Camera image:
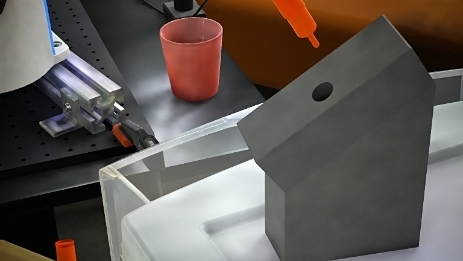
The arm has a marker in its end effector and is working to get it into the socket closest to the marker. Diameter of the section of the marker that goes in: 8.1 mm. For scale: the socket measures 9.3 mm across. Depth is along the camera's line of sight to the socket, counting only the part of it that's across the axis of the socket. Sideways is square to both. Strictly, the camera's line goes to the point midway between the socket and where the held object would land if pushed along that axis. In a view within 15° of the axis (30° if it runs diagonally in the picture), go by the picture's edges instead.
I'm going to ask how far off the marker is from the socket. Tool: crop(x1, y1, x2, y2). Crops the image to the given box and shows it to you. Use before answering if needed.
crop(210, 0, 380, 170)
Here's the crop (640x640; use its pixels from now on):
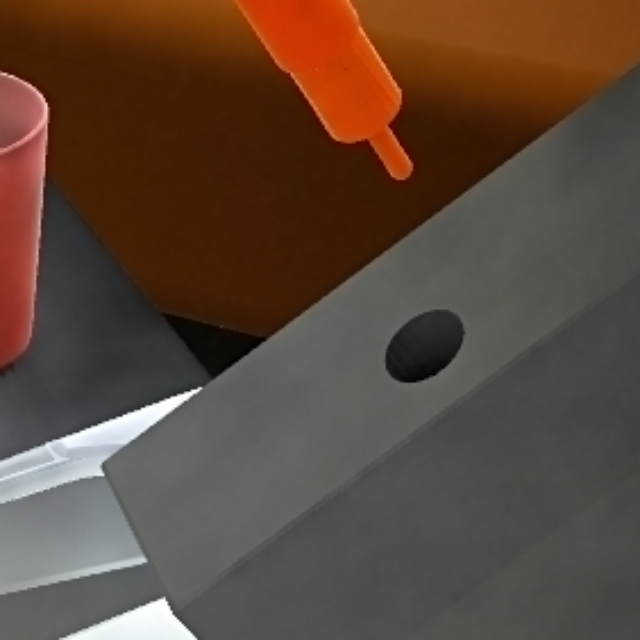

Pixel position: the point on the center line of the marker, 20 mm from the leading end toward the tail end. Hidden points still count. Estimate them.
(317, 38)

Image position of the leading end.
(405, 176)

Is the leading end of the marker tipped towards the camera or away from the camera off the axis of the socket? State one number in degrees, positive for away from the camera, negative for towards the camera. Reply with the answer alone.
0

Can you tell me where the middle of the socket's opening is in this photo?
(424, 346)

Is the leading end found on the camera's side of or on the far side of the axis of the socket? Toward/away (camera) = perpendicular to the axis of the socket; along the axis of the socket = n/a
far side

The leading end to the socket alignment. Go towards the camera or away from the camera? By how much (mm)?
towards, 2 mm

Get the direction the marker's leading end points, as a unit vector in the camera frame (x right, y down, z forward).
[0.48, 0.60, 0.63]

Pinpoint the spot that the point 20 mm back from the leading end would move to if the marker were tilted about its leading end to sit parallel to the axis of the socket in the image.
(306, 48)

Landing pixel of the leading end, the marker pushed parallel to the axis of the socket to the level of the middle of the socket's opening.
(487, 281)

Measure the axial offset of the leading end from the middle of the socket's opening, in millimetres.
18 mm
